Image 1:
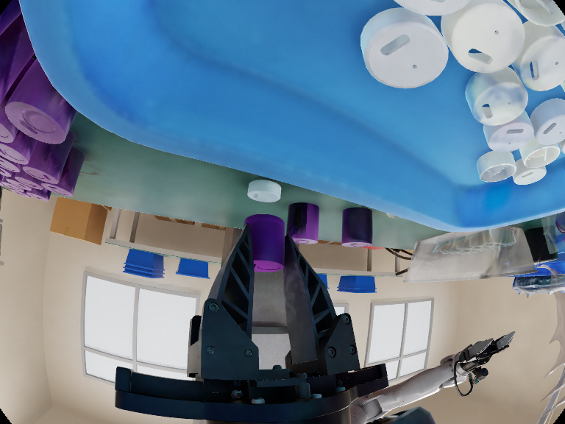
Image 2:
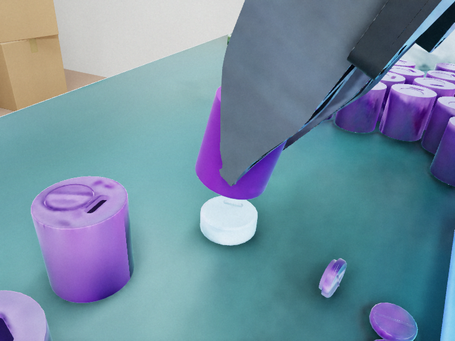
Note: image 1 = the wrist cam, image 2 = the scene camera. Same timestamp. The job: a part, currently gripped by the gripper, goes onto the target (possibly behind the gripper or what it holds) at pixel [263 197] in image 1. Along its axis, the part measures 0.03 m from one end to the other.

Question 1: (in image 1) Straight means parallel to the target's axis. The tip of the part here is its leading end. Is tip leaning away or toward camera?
away
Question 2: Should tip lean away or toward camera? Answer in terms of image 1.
toward
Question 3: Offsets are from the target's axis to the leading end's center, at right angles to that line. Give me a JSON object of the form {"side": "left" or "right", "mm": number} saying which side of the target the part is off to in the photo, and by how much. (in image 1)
{"side": "right", "mm": 2.4}
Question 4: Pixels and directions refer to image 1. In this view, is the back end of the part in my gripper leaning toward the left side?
No
